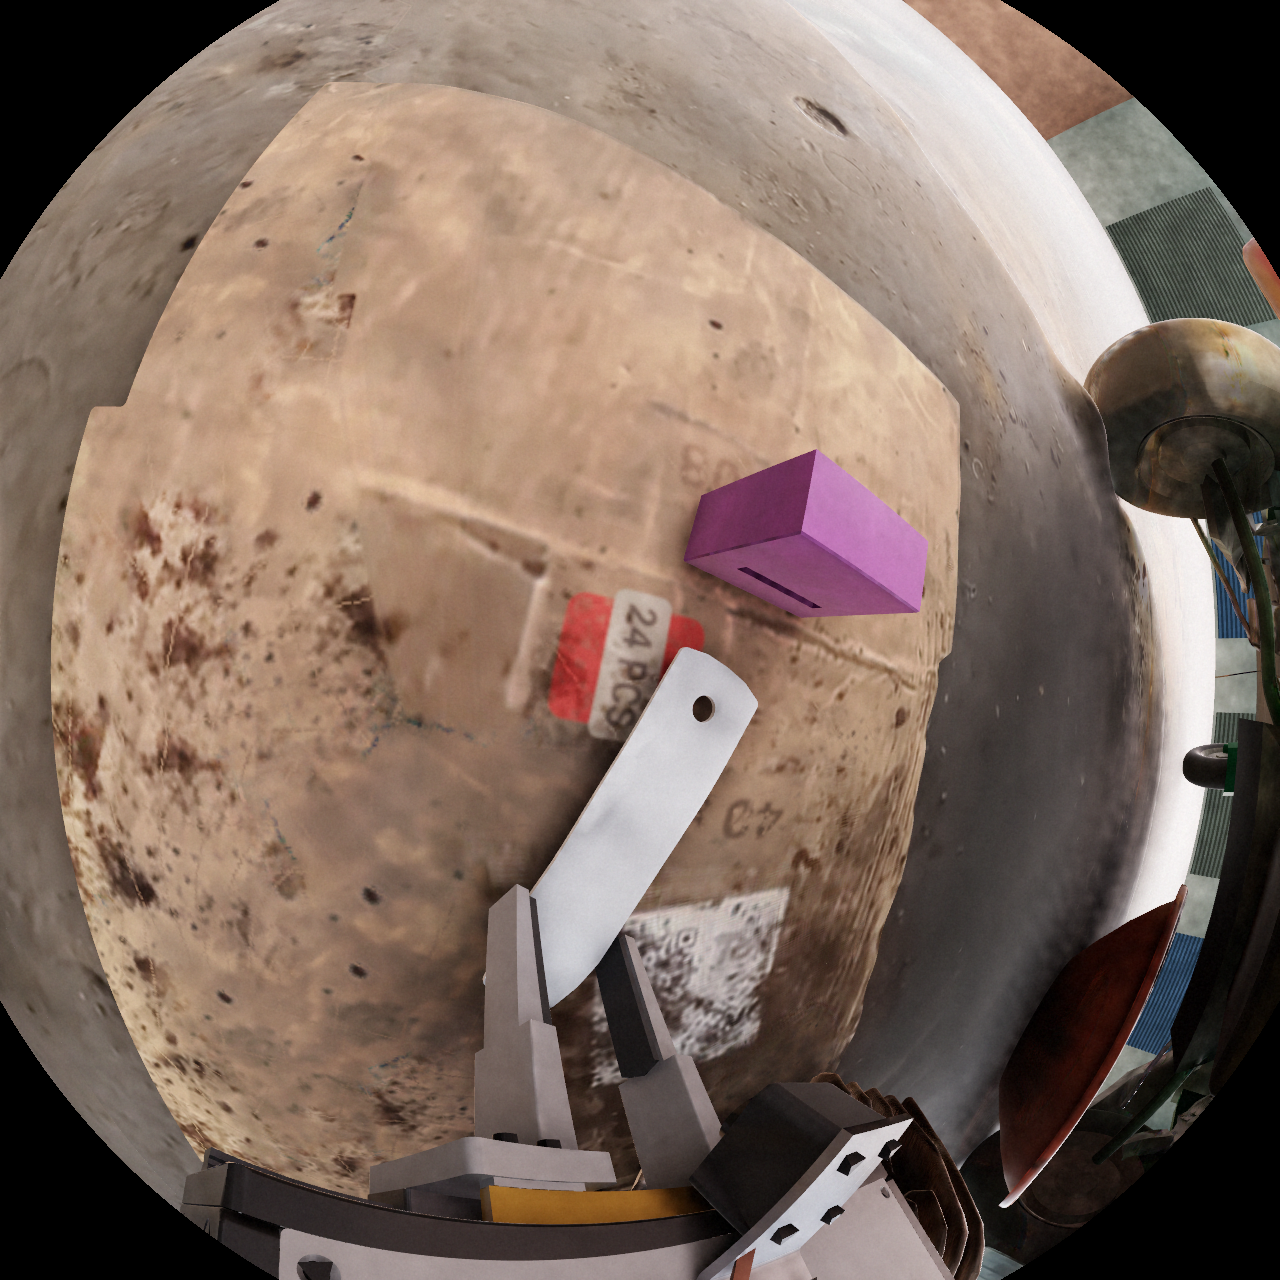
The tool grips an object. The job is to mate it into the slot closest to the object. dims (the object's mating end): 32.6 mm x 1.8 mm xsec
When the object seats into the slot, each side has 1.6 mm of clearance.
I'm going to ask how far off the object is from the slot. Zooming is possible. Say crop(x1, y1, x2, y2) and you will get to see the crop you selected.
crop(430, 400, 1100, 1070)
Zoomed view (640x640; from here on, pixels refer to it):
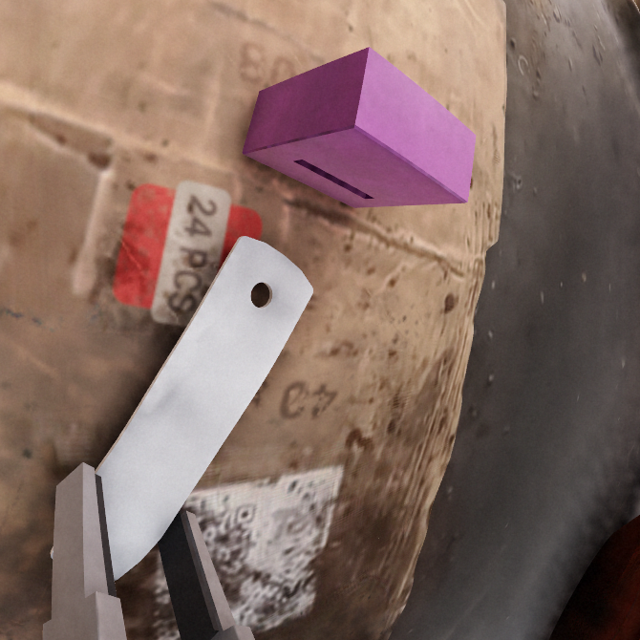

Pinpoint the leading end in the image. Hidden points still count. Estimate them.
[284, 256]

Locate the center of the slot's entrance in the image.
[336, 180]

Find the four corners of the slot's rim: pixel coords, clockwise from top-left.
[292, 161], [302, 159], [374, 198], [364, 199]

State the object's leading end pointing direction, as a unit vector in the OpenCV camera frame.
[0.52, -0.81, 0.26]

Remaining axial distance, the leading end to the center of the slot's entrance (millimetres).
31 mm

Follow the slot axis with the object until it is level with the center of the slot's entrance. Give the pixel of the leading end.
[306, 169]

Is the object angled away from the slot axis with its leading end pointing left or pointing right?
right

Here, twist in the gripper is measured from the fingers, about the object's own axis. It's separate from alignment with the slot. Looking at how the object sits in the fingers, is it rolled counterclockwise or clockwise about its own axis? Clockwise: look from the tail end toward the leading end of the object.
counterclockwise

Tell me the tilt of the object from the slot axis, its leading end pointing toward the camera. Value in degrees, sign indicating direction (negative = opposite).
-11

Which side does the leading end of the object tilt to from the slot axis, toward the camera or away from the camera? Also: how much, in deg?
away, 11 deg

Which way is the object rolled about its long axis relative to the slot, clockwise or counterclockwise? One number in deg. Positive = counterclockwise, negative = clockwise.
+6

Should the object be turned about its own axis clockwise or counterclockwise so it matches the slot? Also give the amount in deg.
clockwise, 6 deg

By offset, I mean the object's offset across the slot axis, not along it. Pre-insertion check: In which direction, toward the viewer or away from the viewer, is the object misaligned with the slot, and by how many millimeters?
Toward the viewer, 4 mm

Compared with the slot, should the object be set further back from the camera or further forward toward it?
Further back
